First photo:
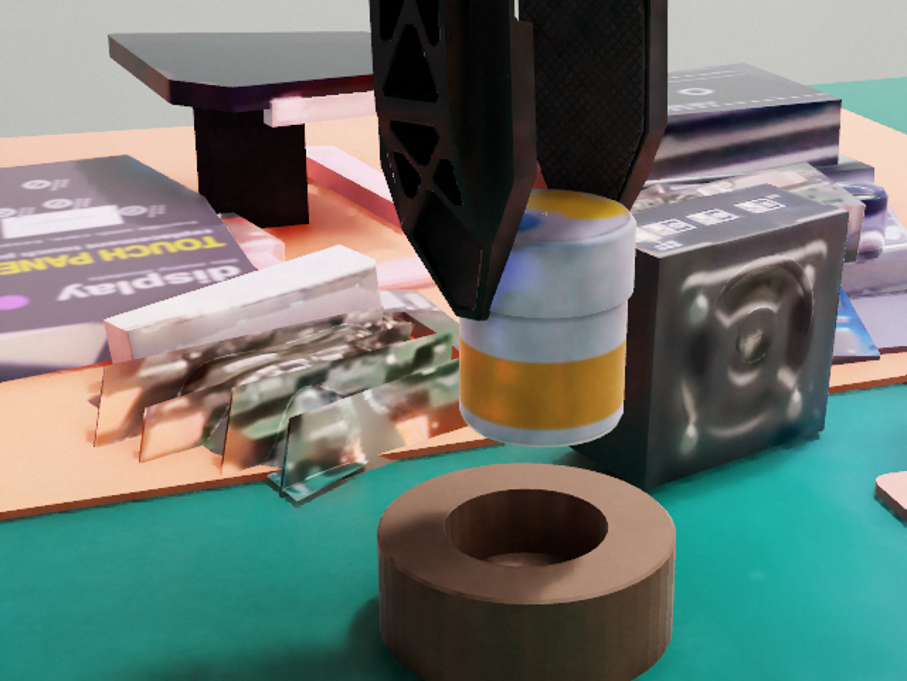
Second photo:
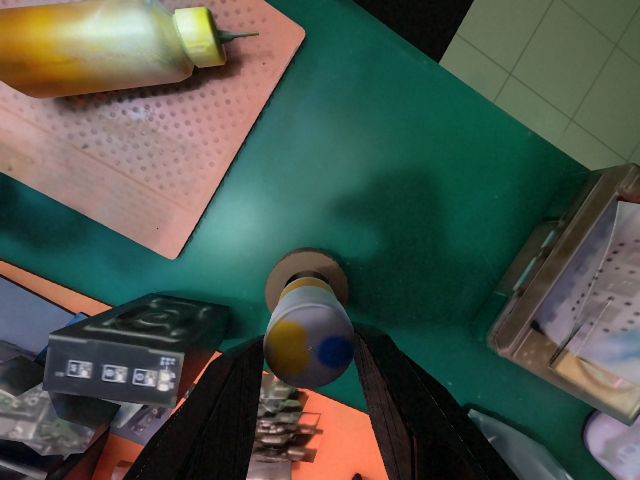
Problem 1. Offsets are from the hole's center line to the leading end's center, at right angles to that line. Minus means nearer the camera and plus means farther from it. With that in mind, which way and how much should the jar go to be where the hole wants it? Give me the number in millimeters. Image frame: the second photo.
+3.7 mm
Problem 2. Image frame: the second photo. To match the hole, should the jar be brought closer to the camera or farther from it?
Farther
